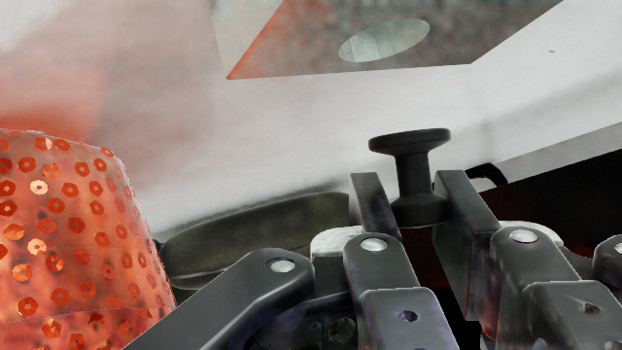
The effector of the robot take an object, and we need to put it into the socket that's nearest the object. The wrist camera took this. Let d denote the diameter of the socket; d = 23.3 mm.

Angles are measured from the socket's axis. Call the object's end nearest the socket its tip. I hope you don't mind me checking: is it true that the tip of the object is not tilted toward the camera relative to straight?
No
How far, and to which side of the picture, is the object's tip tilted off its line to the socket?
9° to the right
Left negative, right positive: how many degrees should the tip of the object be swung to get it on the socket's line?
-9°
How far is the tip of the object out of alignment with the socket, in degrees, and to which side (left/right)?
9 degrees, right
